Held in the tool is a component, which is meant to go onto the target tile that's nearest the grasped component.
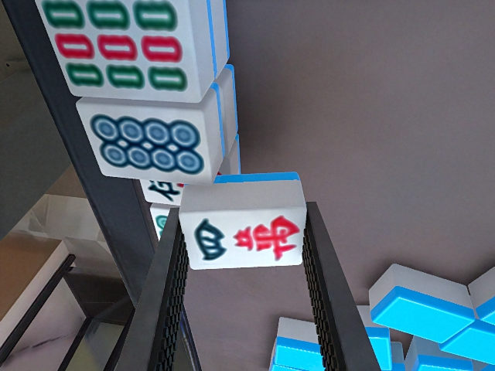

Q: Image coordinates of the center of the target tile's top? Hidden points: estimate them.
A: (183, 182)
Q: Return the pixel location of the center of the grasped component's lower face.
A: (243, 201)
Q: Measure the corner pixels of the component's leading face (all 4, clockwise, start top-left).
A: (185, 175), (297, 169), (294, 225), (196, 229)
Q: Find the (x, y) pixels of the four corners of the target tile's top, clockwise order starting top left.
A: (129, 148), (229, 158), (233, 213), (144, 202)
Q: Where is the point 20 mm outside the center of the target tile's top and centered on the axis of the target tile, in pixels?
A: (170, 208)
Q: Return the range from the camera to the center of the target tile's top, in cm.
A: 19.1 cm
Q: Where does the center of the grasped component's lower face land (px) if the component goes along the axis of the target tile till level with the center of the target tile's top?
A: (248, 186)
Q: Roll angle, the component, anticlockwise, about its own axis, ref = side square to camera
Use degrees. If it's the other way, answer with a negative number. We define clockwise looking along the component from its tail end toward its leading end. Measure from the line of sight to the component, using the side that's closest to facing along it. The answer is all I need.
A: 2
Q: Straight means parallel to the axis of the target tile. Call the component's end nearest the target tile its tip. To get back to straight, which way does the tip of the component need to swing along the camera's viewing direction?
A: Toward the camera
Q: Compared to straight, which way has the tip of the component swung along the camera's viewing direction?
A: Away from the camera
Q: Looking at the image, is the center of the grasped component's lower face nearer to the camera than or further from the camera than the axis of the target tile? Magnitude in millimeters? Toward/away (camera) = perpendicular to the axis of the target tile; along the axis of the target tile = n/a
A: Nearer, 14.5 mm
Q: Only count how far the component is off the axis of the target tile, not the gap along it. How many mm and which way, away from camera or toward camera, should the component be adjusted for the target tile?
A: 14.5 mm away from the camera.
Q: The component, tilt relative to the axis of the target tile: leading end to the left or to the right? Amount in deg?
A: Left, 11 degrees
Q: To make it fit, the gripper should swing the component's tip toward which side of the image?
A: Right
